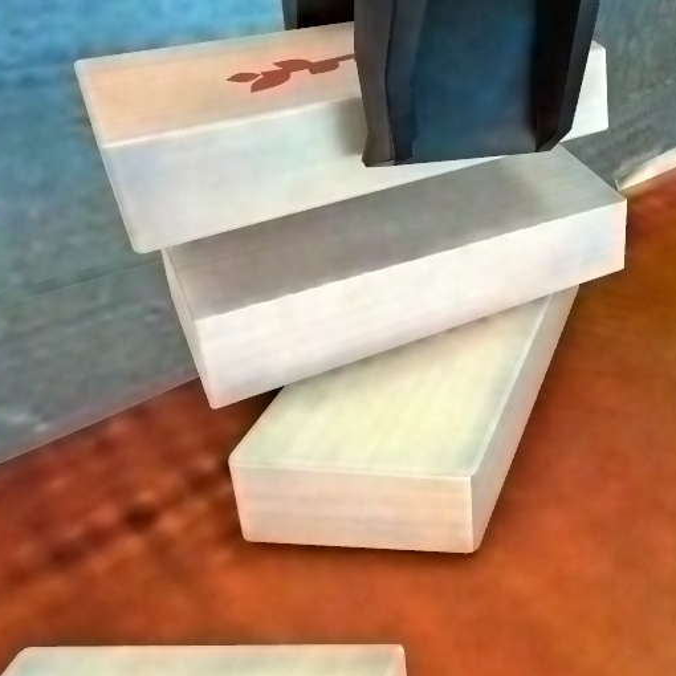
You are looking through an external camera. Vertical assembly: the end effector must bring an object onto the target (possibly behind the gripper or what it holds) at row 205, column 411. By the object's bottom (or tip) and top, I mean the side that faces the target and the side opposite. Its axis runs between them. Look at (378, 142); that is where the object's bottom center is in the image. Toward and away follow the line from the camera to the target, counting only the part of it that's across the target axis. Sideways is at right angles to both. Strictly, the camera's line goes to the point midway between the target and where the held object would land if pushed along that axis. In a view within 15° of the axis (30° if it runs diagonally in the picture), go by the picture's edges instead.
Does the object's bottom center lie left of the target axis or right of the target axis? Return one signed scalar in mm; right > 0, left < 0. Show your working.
Bottom at (378, 142), target at (411, 205)
Gap along the axis ≈ 12.1 mm
Pushed straight on, it lands at (384, 211)
Its miss has a component of 27.4 px left
Scale that way ≈ 7.21 px/mm
Offset = 27.4 / 7.21 = 3.8 mm
Answer: -3.8
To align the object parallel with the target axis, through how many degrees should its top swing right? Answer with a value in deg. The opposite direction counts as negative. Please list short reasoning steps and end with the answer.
Bottom at (378, 142)
10 mm back along its center line: (368, 80)
If it were straight, that would be at (374, 80)
The difference has a component of 5.7 px left
At about 7.91 px/mm, that's 5.7 / 7.91 = 0.7 mm
Its top leans asin(0.7 / 10) = 4° that way, so its bottom points right
Answer: 4
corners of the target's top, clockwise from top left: (149, 211), (549, 133), (630, 201), (189, 321)
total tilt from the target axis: 4 degrees
